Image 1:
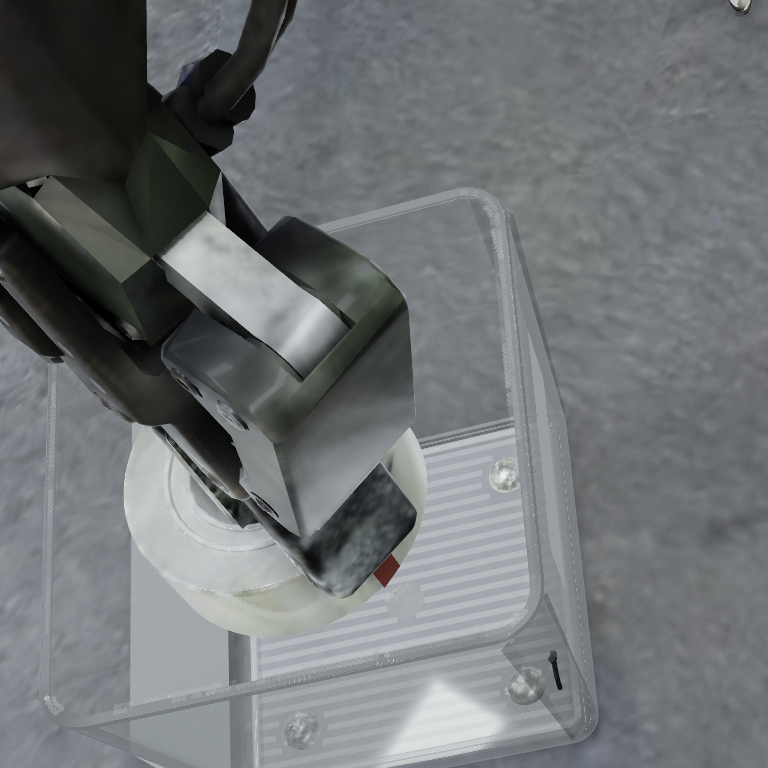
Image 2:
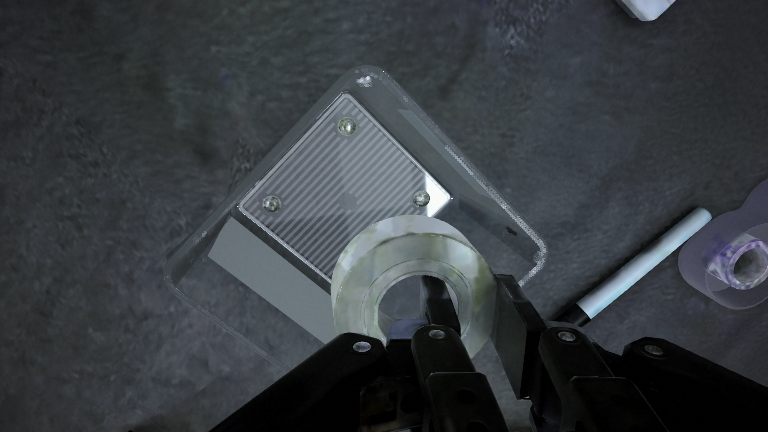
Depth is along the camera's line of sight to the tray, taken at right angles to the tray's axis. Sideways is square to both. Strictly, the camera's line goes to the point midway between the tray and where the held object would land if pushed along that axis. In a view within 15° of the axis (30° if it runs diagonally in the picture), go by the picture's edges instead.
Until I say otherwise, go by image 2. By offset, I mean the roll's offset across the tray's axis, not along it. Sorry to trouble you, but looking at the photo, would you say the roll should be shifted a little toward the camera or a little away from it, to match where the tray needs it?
toward
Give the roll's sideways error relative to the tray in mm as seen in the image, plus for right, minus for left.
+11 mm
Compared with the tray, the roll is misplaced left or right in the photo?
Right
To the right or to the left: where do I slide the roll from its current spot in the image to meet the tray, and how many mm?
To the left, 11 mm
